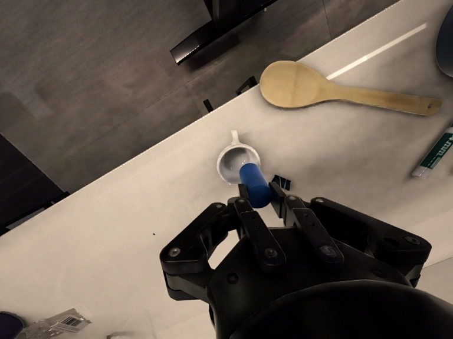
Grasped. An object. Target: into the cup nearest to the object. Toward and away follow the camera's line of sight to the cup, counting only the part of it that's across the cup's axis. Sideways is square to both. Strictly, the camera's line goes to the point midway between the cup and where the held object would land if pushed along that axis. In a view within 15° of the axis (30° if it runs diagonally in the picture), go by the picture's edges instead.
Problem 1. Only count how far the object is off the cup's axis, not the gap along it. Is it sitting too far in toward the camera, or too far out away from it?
Too far out away from it
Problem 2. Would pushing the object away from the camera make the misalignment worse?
Yes
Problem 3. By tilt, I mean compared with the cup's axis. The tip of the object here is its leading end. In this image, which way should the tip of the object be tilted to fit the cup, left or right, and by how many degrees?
Left, 4 degrees
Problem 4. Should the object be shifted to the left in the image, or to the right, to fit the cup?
It should be shifted to the left.
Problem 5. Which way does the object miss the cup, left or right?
right
